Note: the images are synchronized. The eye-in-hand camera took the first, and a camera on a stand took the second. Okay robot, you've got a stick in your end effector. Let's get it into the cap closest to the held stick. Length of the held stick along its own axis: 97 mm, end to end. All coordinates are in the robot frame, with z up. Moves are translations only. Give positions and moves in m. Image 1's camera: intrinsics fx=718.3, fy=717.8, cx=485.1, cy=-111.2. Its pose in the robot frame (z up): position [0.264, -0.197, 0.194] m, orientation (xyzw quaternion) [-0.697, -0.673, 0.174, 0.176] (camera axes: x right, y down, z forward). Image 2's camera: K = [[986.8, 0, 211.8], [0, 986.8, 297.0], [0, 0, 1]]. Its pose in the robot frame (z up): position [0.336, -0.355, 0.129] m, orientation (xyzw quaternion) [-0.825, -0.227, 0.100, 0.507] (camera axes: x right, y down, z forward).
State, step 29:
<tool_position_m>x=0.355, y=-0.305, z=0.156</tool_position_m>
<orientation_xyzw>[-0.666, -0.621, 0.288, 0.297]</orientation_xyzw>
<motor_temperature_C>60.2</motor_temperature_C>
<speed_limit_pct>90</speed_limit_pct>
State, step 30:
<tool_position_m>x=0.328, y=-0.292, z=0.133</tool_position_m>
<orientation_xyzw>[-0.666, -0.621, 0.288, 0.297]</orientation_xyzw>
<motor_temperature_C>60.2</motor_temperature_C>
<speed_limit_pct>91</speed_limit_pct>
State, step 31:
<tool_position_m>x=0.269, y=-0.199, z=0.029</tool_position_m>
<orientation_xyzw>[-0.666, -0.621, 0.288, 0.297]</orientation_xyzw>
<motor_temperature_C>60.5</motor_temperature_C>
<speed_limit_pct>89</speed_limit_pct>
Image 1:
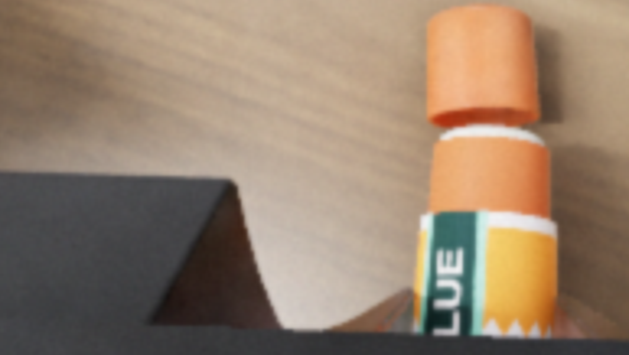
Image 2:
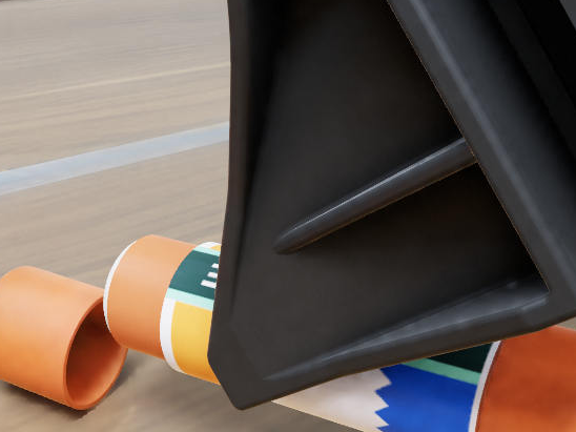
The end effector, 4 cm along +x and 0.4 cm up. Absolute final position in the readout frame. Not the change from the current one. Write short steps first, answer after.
Now at x=0.269, y=-0.199, z=0.029
Move by x=0.040, y=0.000, z=0.004
x: 0.269 + 0.040 = 0.309
y: -0.199 + 0.000 = -0.199
z: 0.029 + 0.004 = 0.033
Answer: x=0.309, y=-0.199, z=0.033
